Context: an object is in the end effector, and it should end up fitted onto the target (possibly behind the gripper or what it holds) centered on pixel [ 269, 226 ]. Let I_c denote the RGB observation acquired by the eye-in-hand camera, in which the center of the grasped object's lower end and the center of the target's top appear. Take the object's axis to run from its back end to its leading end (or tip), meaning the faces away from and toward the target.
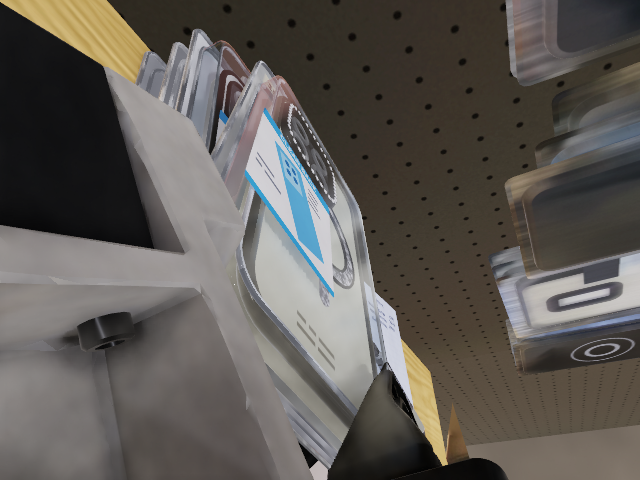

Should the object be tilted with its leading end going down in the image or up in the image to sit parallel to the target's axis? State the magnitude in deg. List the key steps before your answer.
Leading end at (301, 217)
10 mm back along its center line: (321, 208)
If it were straight, that would be at (321, 211)
The difference has a component of 2.8 px up in the image
At about 2.3 px/mm, that's 2.8 / 2.3 = 1.2 mm
Its back end leans asin(1.2 / 10) = 7° that way, so its leading end points down in the image
Answer: Up, 7°
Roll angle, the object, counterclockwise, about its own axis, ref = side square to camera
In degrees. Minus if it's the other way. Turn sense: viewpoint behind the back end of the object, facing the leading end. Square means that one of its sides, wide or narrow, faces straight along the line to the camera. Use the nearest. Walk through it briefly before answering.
Across its leading end, its midline runs from (230, 113) to (354, 296)
Square to the camera, that would run from (247, 107) to (353, 324)
So it's rolled about 27° counterclockwise
Answer: +27
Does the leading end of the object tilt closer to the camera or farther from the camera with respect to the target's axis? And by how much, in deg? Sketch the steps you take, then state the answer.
Leading end at (301, 217)
10 mm back along its center line: (321, 208)
If it were straight, that would be at (321, 211)
The difference has a component of 0.6 px farther from the camera
At about 0.72 px/mm, that's 0.6 / 0.72 = 0.8 mm
Its back end leans asin(0.8 / 10) = 5° that way, so its leading end points closer to the camera
Answer: Closer, 5°
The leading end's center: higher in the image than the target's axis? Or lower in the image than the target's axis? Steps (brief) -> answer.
Leading end at (301, 217), target at (269, 226)
Gap along the axis ≈ 16.0 mm
Pushed straight on, it lands at (270, 228)
Its miss has a component of 2.8 px down in the image
Scale that way ≈ 2.2 px/mm
Offset = 2.8 / 2.2 = 1.3 mm
Answer: Lower
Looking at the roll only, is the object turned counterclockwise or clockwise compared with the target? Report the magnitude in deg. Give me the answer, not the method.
Clockwise, 19°
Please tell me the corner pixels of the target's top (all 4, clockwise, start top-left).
(223, 31), (309, 153), (323, 456), (164, 414)
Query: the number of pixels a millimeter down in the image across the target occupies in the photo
2.2
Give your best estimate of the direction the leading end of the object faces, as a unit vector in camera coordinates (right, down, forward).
[-0.87, 0.41, 0.27]
